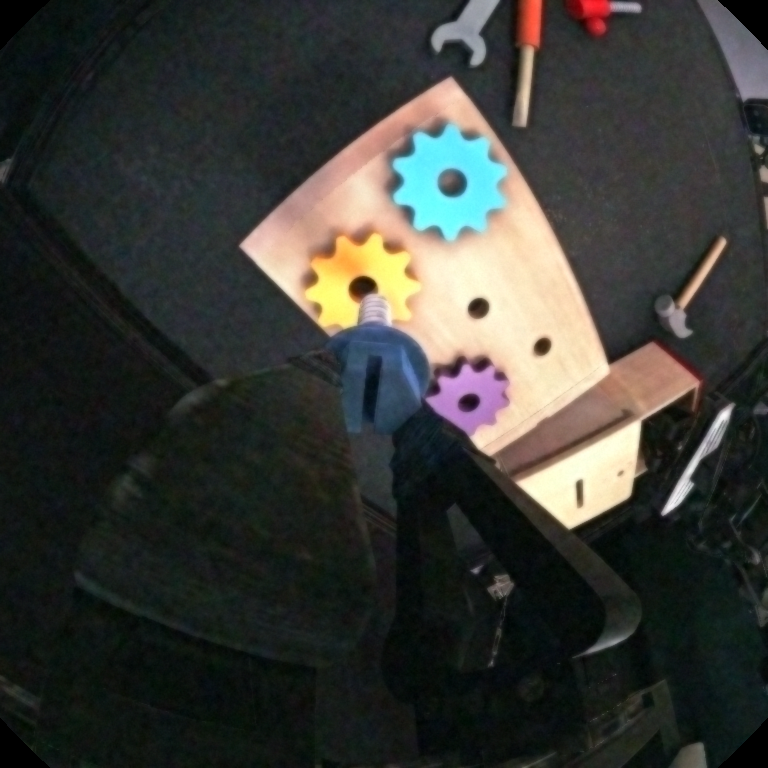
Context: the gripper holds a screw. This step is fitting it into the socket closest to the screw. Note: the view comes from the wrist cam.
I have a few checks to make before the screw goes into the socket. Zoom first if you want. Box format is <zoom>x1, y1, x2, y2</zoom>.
<zoom>310, 230, 440, 360</zoom>
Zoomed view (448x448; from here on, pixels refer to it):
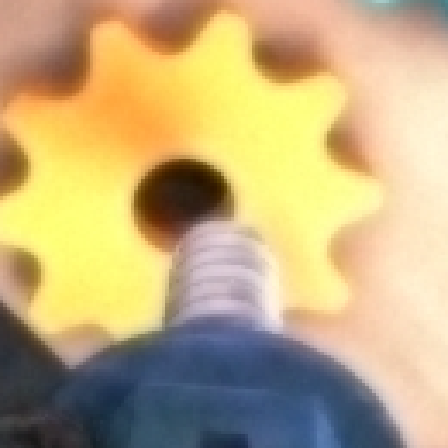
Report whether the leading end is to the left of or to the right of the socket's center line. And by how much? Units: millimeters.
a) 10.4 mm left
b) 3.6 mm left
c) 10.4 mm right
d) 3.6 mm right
d
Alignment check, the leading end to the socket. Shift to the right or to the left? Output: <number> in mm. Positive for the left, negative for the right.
3.6
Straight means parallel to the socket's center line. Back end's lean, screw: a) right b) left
b
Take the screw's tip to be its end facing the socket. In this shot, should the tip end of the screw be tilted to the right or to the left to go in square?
It should be tilted to the left.
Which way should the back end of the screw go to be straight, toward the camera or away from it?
Toward the camera, by 4°.
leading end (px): (221,258)
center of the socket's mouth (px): (183,207)
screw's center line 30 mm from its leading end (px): (212,392)
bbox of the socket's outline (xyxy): [132, 159, 234, 254]
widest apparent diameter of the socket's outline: 102 px
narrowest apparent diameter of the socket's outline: 95 px
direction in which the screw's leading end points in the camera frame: [0.00, -0.62, 0.78]
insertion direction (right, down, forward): [-0.09, -0.55, 0.83]
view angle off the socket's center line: 18°
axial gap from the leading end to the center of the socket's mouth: 19.5 mm
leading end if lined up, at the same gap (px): (189,258)
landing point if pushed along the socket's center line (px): (211,206)
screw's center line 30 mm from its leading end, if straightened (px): (242,368)
